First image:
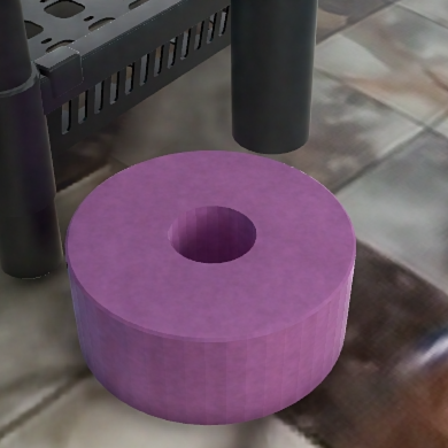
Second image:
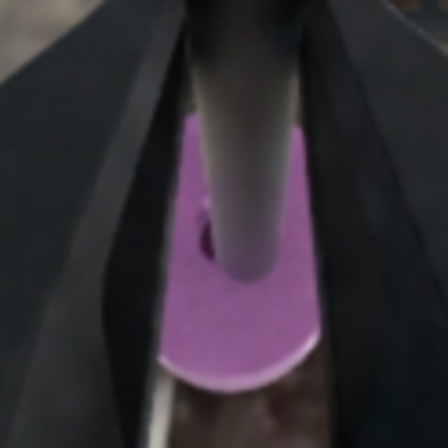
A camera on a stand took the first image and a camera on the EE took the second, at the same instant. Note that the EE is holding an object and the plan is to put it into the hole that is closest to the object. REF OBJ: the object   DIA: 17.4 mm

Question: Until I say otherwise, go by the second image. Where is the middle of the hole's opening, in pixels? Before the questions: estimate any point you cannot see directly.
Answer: (231, 224)
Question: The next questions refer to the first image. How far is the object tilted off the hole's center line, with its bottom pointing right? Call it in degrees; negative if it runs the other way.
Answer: 1
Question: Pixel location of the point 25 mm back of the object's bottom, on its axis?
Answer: (273, 29)
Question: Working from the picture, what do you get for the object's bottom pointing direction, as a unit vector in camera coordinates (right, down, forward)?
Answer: [-0.05, 0.73, 0.68]
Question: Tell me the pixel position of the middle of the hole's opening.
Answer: (212, 233)
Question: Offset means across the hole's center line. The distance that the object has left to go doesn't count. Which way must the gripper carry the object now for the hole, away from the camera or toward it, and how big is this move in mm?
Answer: Away from the camera, 3.5 mm.
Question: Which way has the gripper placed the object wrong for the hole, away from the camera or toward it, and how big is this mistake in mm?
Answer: Toward the camera, 3.5 mm.
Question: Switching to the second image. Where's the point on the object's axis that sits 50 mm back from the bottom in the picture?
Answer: (246, 174)
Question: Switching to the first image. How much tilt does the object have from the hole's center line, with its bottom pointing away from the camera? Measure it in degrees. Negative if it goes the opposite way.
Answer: -1
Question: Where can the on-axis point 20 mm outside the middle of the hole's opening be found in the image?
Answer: (212, 169)
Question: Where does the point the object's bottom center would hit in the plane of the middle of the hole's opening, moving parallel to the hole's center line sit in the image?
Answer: (265, 244)
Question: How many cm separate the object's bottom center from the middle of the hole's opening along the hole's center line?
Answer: 3.36 cm
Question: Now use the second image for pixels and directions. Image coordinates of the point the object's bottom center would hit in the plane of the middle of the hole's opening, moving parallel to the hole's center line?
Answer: (247, 274)
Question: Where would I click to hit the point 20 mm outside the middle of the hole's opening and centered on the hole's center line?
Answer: (229, 204)
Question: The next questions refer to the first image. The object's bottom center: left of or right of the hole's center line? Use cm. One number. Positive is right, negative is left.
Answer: 1.33
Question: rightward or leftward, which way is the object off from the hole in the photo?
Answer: rightward
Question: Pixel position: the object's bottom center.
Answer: (270, 131)
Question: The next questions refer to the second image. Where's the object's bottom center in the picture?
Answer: (247, 243)
